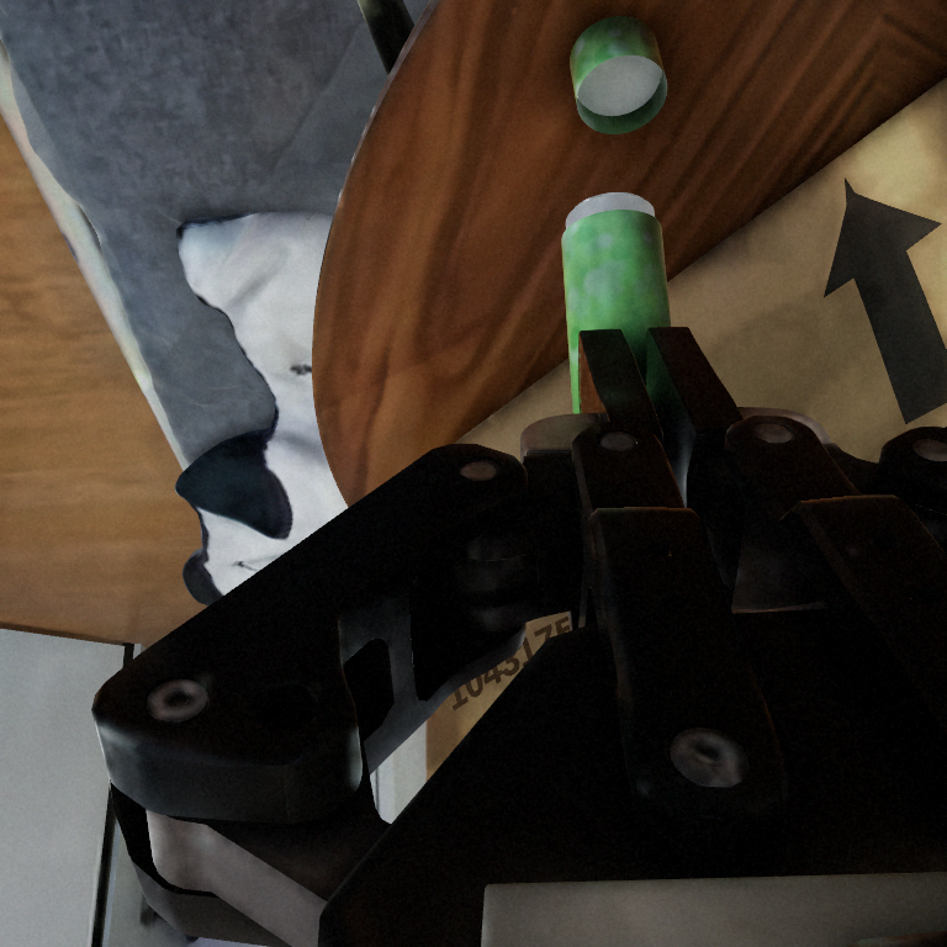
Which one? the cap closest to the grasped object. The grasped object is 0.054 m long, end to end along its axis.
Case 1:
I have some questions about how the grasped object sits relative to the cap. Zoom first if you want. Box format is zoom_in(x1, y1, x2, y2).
zoom_in(340, 0, 820, 480)
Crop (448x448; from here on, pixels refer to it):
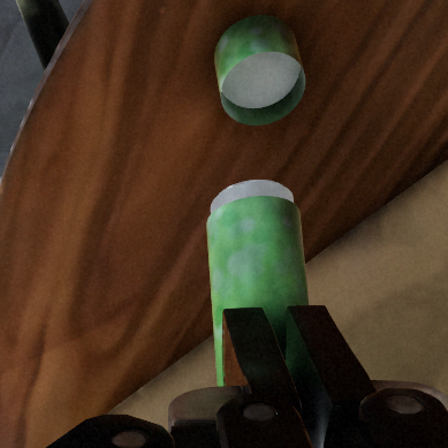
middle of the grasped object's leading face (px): [251, 199]
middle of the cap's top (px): [260, 76]
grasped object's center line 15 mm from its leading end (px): [257, 268]
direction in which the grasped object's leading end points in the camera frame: [-0.05, -0.96, 0.27]
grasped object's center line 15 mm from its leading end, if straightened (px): [261, 255]
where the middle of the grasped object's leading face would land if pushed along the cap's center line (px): [229, 82]
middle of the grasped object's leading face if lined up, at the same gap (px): [285, 192]
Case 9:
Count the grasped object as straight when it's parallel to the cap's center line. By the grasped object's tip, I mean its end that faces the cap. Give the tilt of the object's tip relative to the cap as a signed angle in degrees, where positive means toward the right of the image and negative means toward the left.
+5°
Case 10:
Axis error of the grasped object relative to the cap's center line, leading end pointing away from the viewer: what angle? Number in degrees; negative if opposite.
-16
